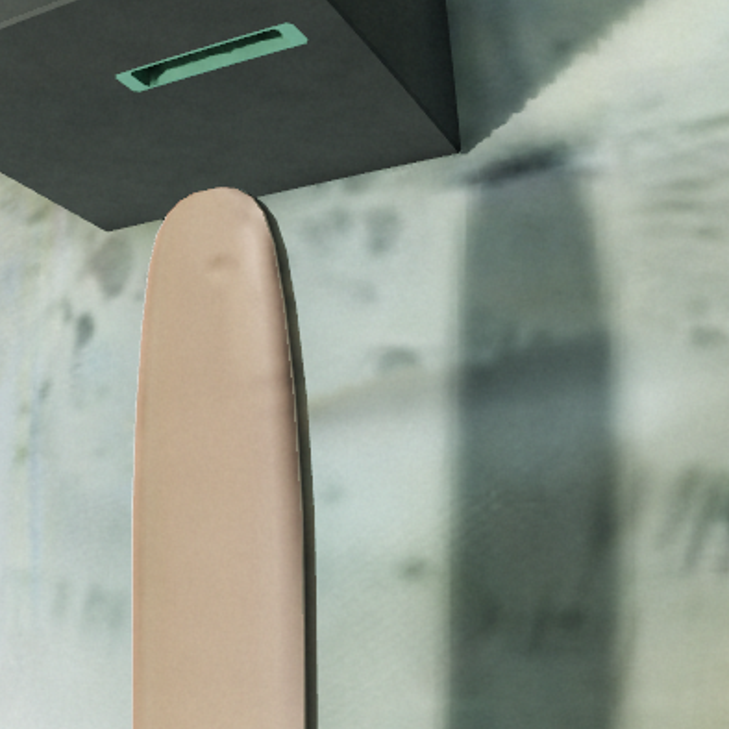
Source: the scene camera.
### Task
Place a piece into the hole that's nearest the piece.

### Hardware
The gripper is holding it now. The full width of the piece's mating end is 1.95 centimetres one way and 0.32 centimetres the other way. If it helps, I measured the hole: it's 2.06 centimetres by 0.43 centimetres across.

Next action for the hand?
Swing the piece's tail end 3 degrees to the near side, pivoting on its leading end. Move the piece 1 mm left and 2 mm to the near side. Then slide it straight in.
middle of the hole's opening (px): [208, 58]
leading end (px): [214, 194]
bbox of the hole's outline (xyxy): [128, 28, 293, 87]
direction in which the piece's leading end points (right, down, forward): [-0.01, -0.98, 0.21]
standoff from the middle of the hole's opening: 17 mm
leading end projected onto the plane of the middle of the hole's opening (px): [213, 68]
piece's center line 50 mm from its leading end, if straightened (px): [210, 631]
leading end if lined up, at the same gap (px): [208, 185]
